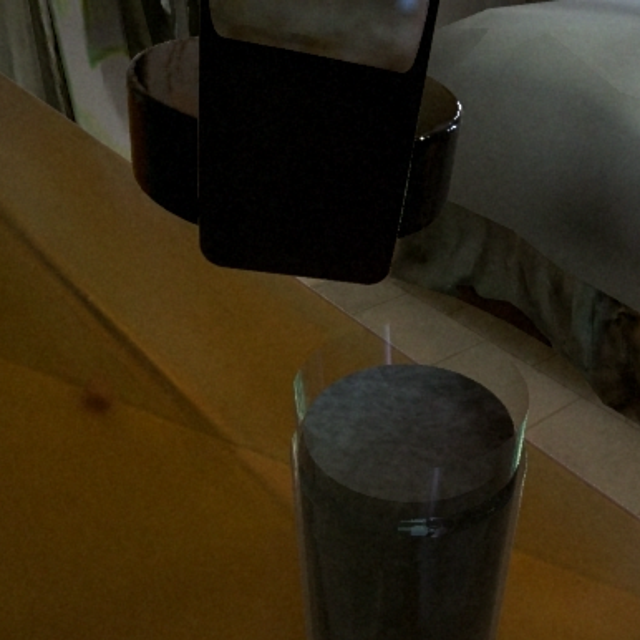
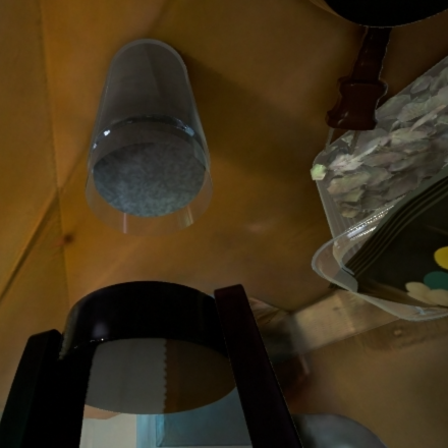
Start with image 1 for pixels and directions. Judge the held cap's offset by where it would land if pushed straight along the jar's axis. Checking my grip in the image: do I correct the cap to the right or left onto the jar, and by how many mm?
Right, 17.5 mm
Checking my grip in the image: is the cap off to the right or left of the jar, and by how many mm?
Left, 17.5 mm
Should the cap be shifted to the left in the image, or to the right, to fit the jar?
It should be shifted to the right.
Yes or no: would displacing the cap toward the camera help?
Yes
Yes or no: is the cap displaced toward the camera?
No
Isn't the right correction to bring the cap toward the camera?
Yes
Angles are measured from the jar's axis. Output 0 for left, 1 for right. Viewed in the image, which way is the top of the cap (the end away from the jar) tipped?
1
